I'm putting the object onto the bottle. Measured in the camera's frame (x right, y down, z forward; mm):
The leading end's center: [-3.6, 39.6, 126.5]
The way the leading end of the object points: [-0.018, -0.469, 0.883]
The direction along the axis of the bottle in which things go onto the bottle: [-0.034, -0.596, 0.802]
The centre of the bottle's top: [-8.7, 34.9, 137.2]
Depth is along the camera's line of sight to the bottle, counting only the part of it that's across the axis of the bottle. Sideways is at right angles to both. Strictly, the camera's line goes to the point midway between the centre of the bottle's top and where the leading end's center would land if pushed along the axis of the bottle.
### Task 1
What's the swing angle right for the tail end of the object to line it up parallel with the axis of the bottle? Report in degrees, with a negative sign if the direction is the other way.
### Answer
1

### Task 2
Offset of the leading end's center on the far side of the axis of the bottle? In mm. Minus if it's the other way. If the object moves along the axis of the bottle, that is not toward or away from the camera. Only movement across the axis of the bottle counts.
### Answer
-2.8

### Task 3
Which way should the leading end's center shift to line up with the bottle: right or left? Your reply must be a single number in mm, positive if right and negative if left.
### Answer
-4.7

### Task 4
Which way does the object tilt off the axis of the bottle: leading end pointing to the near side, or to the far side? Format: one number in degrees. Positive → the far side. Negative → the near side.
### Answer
9
